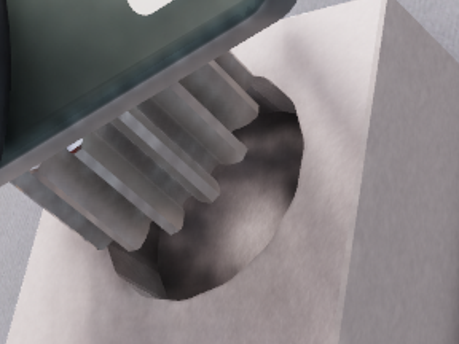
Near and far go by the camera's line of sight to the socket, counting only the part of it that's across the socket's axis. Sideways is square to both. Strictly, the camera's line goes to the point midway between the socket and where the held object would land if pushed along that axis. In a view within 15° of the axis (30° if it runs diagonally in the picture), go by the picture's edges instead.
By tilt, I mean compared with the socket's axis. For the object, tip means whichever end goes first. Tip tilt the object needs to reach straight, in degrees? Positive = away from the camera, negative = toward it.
+3°
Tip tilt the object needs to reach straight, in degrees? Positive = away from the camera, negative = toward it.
+3°
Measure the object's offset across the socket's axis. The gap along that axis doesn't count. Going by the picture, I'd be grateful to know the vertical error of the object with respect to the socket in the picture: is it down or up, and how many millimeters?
Up, 1 mm
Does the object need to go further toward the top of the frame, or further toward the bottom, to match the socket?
Further toward the bottom
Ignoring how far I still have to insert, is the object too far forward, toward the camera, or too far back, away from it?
It's too far back.
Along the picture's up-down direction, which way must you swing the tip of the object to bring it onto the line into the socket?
Upward
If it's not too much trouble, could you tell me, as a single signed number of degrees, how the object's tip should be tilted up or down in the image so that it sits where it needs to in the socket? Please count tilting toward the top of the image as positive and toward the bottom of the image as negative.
+6°
